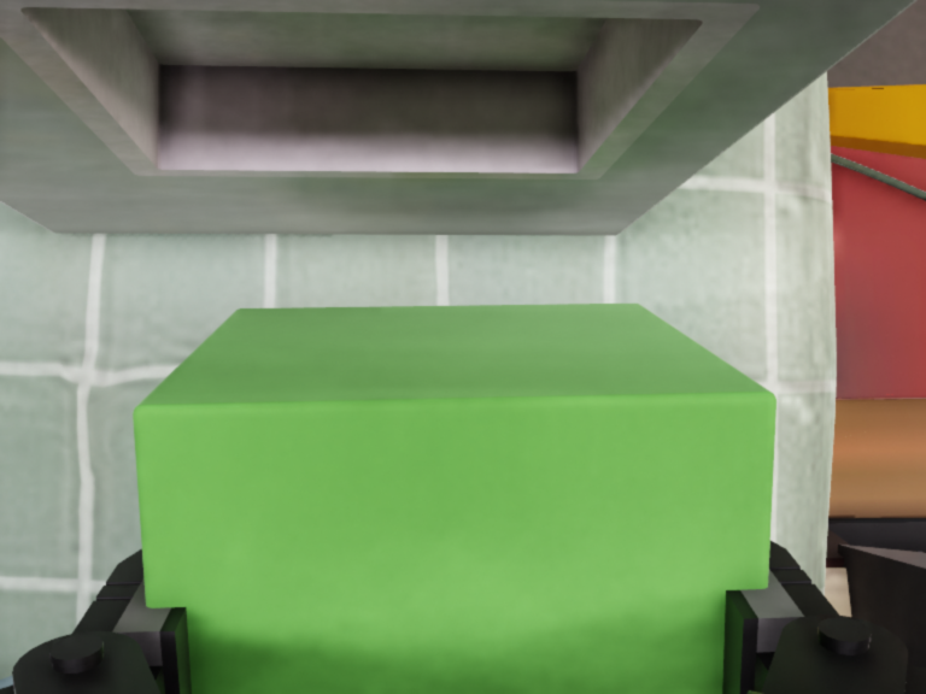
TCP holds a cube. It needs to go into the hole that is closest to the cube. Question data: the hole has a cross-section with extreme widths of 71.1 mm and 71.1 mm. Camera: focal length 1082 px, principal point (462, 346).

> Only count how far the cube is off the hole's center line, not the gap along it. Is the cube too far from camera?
Yes
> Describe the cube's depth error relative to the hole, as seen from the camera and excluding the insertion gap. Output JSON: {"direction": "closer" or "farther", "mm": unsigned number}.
{"direction": "farther", "mm": 4.6}
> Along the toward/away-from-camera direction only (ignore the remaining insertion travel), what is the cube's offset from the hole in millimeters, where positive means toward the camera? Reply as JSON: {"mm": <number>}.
{"mm": -4.6}
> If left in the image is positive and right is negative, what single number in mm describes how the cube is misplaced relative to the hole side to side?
-10.3 mm
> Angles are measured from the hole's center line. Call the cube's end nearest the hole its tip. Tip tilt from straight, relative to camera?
15° toward the camera.
